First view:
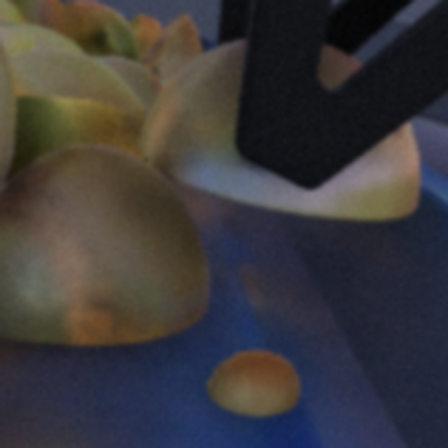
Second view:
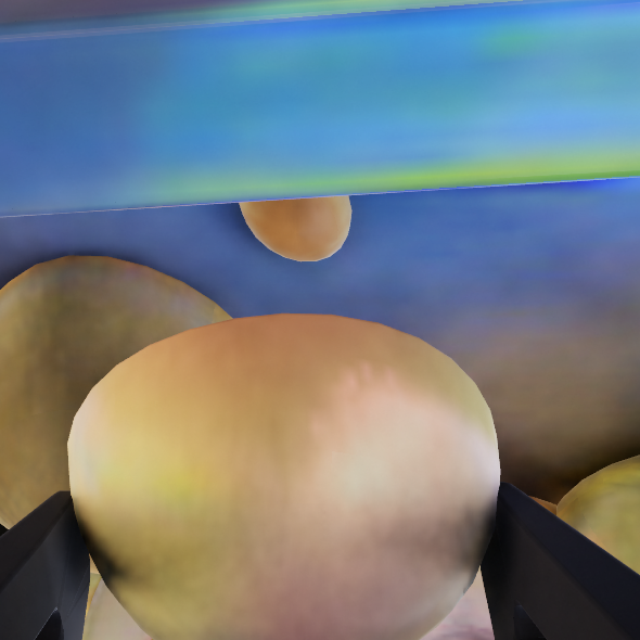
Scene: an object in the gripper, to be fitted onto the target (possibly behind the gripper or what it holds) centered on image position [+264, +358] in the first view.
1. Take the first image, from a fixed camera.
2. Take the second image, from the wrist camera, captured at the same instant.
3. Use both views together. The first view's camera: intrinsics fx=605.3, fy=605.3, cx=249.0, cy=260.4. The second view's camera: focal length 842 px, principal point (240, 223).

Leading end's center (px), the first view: (277, 173)
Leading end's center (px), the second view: (283, 460)
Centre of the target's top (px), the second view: (296, 231)
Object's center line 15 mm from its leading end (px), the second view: (288, 568)
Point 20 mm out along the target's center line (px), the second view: (304, 311)
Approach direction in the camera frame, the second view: [0.00, -0.58, 0.82]
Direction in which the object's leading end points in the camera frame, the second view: [0.00, -0.63, 0.77]
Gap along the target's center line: 40 mm
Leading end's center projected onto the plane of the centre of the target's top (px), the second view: (273, 271)
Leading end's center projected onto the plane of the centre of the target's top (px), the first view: (227, 342)
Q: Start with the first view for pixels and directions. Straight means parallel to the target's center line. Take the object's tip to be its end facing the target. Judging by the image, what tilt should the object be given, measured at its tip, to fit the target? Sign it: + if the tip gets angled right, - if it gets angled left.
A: -4°
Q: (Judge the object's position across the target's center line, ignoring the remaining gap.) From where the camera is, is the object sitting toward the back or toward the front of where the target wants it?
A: back
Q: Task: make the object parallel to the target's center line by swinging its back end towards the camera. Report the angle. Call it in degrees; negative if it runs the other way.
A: -1
